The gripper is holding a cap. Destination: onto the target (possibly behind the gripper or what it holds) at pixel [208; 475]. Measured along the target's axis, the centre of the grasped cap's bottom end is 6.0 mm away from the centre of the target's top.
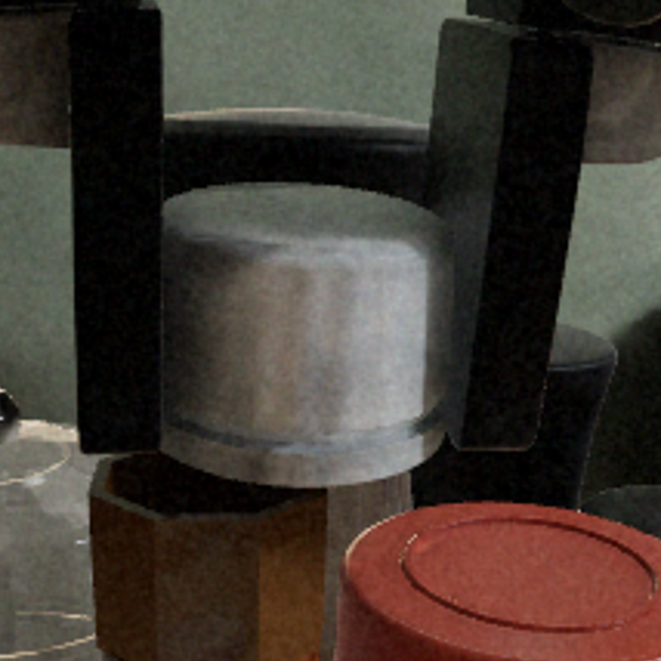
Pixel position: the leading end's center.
(291, 416)
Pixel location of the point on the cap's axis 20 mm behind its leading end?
(305, 213)
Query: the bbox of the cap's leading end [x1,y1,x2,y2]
[137, 359, 444, 489]
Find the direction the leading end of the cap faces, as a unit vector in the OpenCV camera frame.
[-0.08, 0.84, 0.54]
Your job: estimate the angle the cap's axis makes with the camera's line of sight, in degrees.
65.7°
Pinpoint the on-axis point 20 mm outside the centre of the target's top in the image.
(210, 271)
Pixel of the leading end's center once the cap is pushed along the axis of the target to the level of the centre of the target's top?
(289, 474)
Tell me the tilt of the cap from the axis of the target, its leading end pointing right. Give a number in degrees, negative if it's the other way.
-1.4
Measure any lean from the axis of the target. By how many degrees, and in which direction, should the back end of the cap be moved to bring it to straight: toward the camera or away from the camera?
7.2°, away from the camera
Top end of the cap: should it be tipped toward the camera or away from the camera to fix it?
away
